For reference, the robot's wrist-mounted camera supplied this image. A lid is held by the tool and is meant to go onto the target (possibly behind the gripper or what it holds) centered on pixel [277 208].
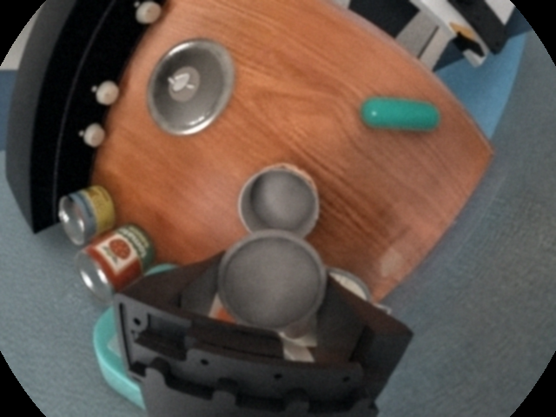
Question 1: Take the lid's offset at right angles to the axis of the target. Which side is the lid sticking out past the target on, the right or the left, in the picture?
right

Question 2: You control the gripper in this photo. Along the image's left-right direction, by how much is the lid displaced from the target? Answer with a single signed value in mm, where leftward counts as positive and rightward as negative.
-12 mm

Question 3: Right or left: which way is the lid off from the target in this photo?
It's off to the right.

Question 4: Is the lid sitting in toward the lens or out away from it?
out

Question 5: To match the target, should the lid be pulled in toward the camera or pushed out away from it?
Pulled in

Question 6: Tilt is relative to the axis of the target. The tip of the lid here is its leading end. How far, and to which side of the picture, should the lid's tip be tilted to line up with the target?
4.5° to the right

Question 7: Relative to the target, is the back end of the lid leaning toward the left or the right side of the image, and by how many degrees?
Toward the right side, 4.5 degrees

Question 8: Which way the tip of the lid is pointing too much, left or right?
It points too much to the left.

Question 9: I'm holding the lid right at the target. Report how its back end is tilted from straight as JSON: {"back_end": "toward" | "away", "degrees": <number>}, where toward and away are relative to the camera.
{"back_end": "toward", "degrees": 21.3}

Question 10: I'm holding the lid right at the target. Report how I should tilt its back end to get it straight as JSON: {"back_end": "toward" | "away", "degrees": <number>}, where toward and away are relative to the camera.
{"back_end": "away", "degrees": 21.3}

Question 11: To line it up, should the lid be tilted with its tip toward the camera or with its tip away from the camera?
Tilt it 21.3° with its tip toward the camera.
